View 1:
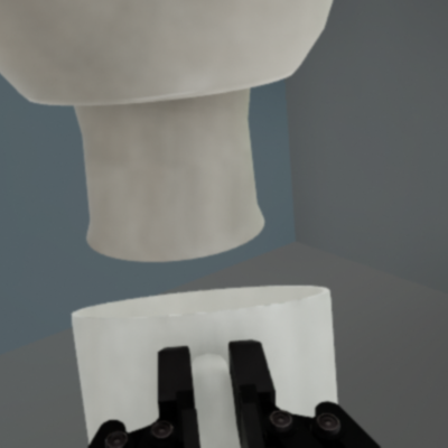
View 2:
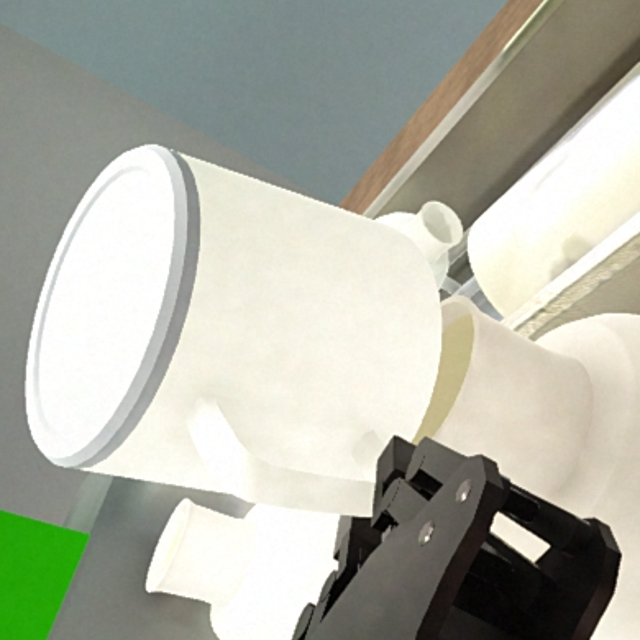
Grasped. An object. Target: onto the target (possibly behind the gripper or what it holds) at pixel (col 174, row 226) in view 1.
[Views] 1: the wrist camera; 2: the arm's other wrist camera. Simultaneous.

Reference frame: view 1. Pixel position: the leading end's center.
(199, 300)
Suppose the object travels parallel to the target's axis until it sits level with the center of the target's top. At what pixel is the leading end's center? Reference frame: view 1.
(192, 224)
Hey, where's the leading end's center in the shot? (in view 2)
(337, 359)
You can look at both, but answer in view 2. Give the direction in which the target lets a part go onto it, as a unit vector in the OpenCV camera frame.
[0.80, 0.41, 0.44]
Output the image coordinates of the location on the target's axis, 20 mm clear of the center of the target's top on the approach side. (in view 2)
(371, 355)
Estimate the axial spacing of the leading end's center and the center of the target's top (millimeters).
29 mm
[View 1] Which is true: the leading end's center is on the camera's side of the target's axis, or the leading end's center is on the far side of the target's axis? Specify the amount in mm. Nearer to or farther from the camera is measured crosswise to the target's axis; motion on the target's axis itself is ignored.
0 mm
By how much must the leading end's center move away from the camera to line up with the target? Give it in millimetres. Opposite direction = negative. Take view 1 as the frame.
0
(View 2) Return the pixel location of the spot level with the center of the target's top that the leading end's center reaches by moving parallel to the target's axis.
(413, 393)
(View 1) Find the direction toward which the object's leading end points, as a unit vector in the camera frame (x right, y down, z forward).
[-0.09, -0.98, 0.18]
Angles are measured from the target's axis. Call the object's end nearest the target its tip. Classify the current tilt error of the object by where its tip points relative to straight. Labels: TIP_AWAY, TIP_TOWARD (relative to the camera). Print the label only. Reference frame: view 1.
TIP_AWAY
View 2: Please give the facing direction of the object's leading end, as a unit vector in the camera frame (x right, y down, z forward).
[0.65, 0.24, 0.72]
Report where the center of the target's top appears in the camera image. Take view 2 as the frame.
(423, 379)
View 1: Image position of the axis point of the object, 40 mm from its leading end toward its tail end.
(211, 418)
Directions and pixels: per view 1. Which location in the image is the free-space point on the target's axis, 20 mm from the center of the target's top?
(180, 279)
